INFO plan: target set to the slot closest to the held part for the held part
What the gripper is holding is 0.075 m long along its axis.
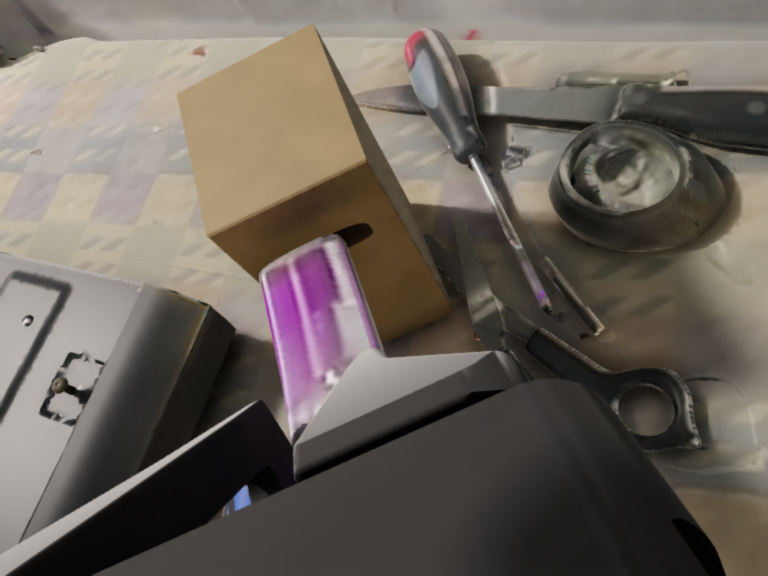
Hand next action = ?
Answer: Swing the held part's back end 13 deg to the far side, pivoting on its leading end. Shift the held part 8.0 mm right and 13.5 mm to the far side. Then slide it straight in.
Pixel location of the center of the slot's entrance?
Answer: (329, 245)
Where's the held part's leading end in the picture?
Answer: (300, 257)
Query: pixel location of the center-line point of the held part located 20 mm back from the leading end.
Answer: (315, 315)
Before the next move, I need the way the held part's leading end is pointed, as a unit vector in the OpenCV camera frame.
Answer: [-0.25, -0.69, 0.68]
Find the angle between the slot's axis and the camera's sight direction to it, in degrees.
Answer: 55
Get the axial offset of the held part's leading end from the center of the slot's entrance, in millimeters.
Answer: 10.4
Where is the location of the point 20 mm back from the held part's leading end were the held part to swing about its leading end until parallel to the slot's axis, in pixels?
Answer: (320, 325)
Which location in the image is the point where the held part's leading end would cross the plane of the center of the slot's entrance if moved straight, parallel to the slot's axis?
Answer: (291, 225)
